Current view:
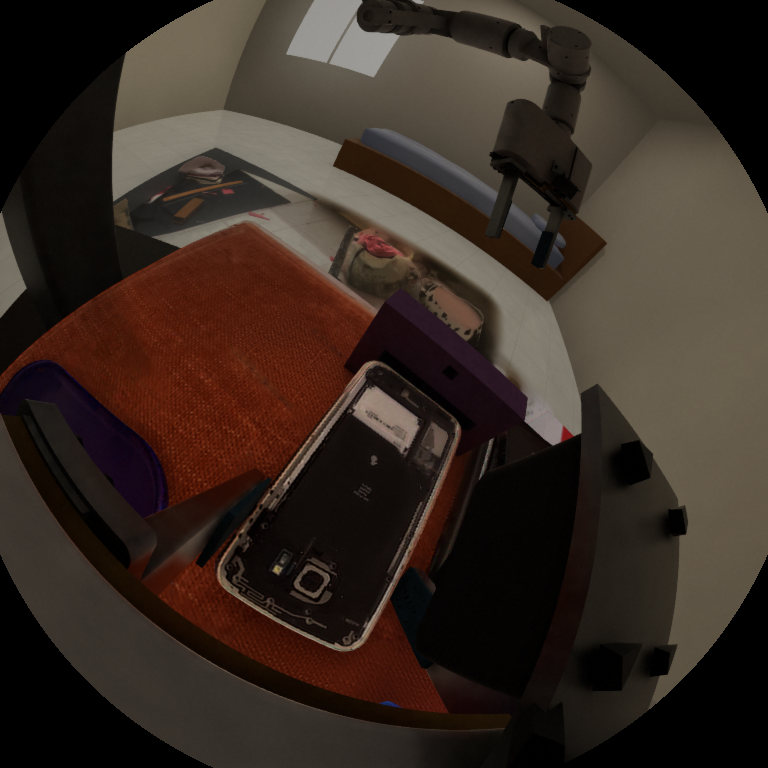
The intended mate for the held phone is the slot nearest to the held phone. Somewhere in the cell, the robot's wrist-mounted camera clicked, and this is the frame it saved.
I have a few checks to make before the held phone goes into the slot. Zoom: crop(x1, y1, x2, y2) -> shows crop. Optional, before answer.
crop(260, 360, 630, 730)
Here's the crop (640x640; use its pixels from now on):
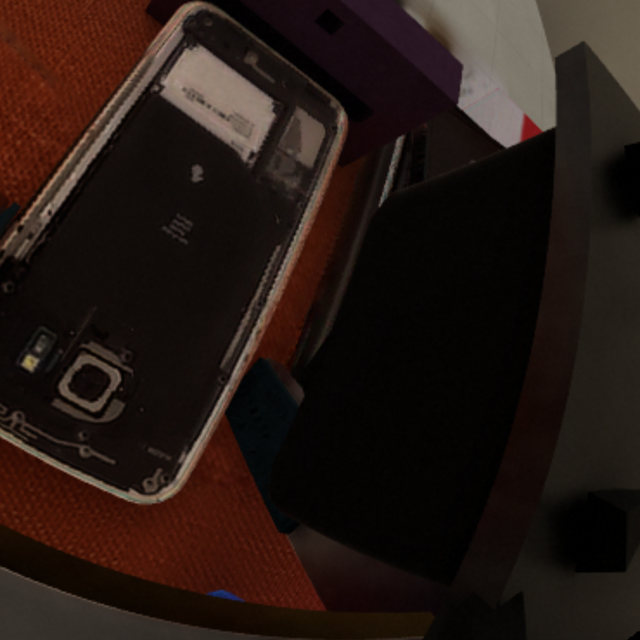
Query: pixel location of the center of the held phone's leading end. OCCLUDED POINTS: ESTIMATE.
[272, 57]
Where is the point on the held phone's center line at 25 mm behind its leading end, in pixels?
[244, 109]
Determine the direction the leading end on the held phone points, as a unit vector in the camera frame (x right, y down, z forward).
[0.44, -0.64, 0.63]
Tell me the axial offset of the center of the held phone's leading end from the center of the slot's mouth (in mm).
3.1
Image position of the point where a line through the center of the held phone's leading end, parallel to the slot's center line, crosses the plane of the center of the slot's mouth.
[276, 52]
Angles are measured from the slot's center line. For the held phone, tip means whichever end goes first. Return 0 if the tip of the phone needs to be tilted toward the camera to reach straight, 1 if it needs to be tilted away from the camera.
1
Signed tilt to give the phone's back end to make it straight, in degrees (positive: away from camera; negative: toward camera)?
-3°
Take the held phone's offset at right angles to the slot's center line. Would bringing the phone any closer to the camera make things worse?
No
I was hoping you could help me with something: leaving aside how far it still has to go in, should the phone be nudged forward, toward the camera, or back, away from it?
forward
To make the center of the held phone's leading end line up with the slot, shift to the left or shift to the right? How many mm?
5.2 mm right
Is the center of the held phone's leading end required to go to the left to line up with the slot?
No
